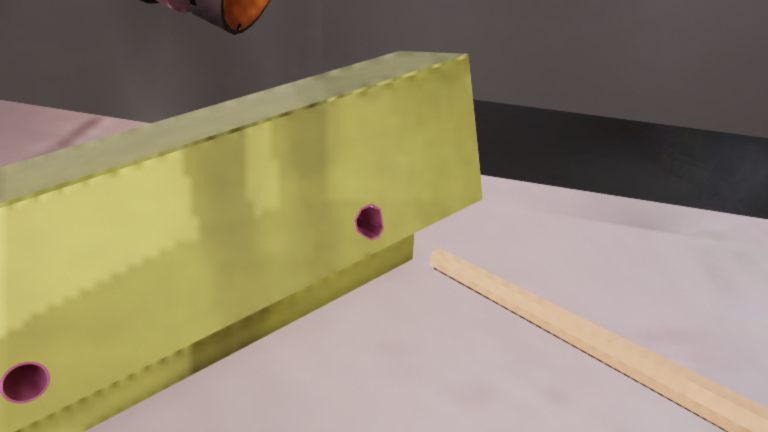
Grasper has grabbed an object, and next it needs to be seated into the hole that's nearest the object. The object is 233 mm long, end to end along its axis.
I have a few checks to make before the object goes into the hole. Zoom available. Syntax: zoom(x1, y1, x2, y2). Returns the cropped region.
zoom(320, 140, 560, 380)
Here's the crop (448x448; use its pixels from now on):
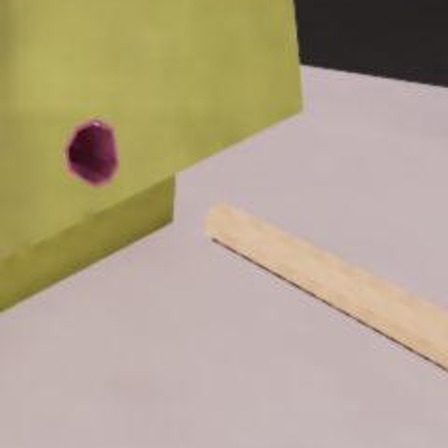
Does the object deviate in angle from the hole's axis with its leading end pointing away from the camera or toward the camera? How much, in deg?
Toward, 2°
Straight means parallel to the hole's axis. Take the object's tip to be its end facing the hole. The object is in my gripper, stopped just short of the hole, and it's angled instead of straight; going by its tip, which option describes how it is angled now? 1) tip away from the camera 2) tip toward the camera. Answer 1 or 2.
2
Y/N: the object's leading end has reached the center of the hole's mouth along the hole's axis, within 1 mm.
No
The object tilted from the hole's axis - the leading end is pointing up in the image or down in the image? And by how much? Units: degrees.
Up, 4°
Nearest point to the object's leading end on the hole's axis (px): [197, 198]
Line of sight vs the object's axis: 48°
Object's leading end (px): [217, 223]
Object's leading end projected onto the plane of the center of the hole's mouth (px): [112, 179]
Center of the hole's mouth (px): [92, 155]
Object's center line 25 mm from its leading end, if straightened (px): [385, 294]
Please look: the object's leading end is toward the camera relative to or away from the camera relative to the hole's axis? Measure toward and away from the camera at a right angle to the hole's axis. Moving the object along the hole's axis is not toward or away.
Away
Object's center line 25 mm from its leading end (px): [382, 310]
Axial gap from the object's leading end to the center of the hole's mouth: 20.4 mm
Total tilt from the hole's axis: 4°
